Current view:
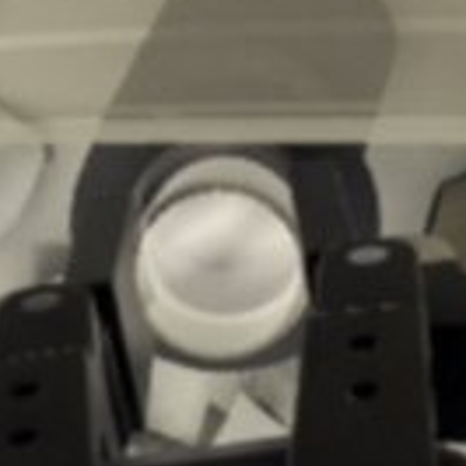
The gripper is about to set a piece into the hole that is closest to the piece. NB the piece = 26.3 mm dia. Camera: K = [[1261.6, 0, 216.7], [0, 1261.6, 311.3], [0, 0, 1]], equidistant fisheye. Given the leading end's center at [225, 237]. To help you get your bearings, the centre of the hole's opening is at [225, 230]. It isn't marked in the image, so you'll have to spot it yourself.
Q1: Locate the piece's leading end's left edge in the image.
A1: [145, 238]

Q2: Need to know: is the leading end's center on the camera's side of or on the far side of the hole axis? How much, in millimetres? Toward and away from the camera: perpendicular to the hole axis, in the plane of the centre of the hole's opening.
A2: 0.3 mm to the camera's side

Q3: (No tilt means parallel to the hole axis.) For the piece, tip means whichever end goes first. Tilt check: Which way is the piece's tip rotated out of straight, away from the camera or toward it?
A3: The tip is rotated 10° away from the camera.

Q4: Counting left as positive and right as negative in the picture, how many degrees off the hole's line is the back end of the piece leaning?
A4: 2°

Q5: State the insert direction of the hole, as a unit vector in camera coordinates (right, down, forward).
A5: [0.00, -0.36, 0.93]

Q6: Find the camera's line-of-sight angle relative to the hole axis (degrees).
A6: 17

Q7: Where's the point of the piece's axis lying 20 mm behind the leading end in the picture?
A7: [222, 253]

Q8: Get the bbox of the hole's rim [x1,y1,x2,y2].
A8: [135, 143, 314, 314]

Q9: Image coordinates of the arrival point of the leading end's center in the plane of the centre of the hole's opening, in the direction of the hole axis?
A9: [225, 228]

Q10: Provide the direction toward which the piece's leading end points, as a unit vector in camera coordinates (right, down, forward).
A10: [0.03, -0.18, 0.98]

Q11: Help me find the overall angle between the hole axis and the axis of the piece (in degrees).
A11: 11
